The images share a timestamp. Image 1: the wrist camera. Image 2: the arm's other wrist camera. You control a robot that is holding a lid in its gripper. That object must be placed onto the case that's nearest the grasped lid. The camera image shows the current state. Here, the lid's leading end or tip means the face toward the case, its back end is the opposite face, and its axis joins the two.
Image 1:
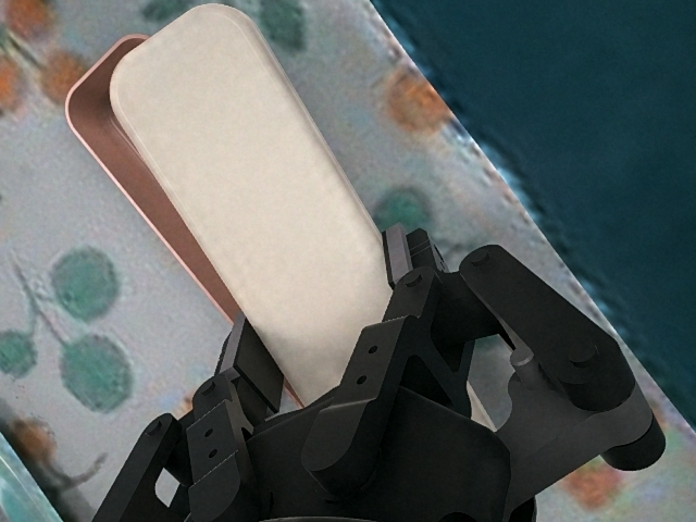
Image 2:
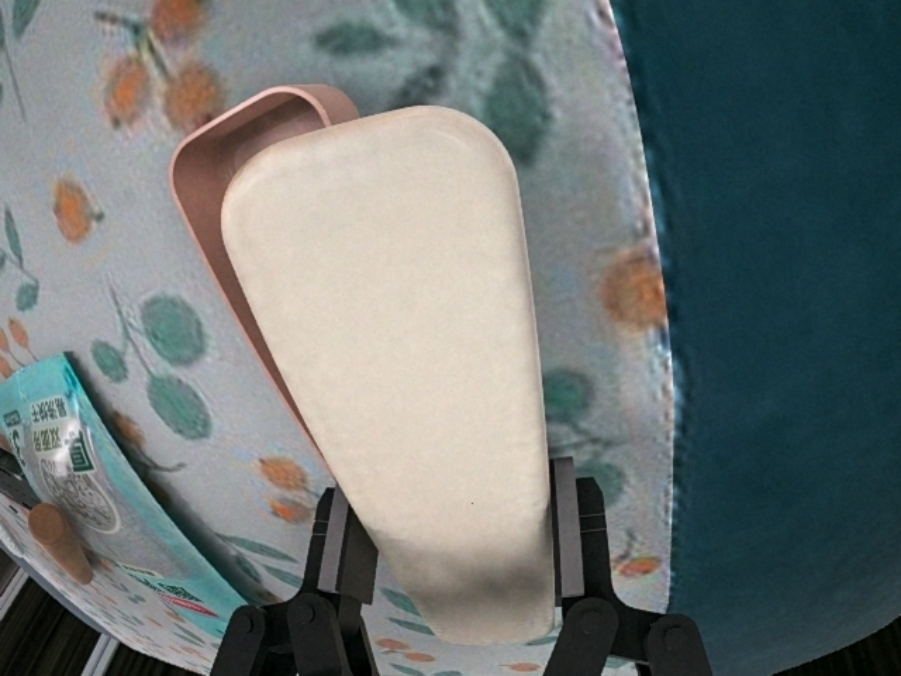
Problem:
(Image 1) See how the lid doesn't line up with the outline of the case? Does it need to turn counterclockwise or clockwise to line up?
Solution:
counterclockwise
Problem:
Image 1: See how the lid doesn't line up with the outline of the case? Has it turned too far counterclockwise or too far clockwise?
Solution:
clockwise
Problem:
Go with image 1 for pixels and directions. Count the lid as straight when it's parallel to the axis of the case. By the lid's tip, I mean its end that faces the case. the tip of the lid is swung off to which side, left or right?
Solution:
left
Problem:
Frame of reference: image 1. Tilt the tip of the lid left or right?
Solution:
Right
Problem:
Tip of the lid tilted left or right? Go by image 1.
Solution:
Left
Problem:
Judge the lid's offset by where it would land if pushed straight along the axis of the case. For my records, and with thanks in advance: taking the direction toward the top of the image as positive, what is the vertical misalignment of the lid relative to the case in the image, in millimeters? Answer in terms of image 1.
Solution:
-3.3 mm
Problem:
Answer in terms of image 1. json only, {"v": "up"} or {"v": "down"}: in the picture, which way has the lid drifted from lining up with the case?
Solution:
{"v": "down"}
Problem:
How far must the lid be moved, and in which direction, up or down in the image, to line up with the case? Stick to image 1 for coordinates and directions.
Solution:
3.3 mm up
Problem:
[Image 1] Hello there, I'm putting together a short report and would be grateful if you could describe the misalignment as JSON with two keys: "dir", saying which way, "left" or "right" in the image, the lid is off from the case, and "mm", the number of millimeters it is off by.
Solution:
{"dir": "right", "mm": 22.8}
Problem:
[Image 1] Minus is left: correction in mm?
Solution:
-22.8 mm
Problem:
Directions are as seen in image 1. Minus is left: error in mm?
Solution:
22.8 mm
